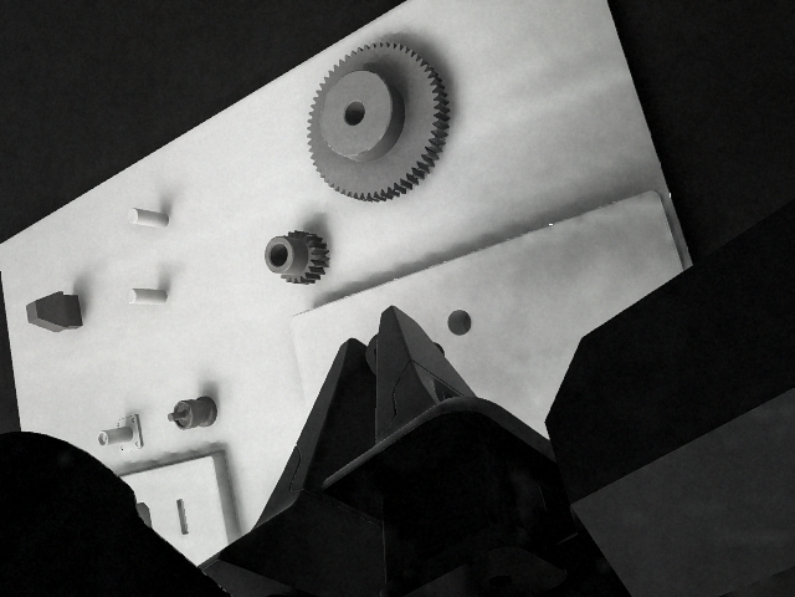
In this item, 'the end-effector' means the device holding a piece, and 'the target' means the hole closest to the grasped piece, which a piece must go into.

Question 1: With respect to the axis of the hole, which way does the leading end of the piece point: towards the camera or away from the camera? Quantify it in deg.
Can't tell exactly from this view: somewhere between 28° towards and 4° away. A closer look or another angle would help.
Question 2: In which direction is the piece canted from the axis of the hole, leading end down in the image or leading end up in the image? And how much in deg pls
Hard to tell from this view: somewhere between 2° up and 30° down. I'd look again from closer, or from another side.
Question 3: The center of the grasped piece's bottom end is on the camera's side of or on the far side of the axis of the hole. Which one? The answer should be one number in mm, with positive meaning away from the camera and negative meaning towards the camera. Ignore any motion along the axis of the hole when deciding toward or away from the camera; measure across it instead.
-5
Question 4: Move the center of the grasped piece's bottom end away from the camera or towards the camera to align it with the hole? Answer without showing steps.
away
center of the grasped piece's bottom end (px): (432, 355)
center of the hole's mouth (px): (459, 322)
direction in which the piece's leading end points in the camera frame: [0.50, 0.09, 0.86]
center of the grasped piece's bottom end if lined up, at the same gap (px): (415, 322)
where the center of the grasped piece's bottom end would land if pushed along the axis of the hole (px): (474, 350)
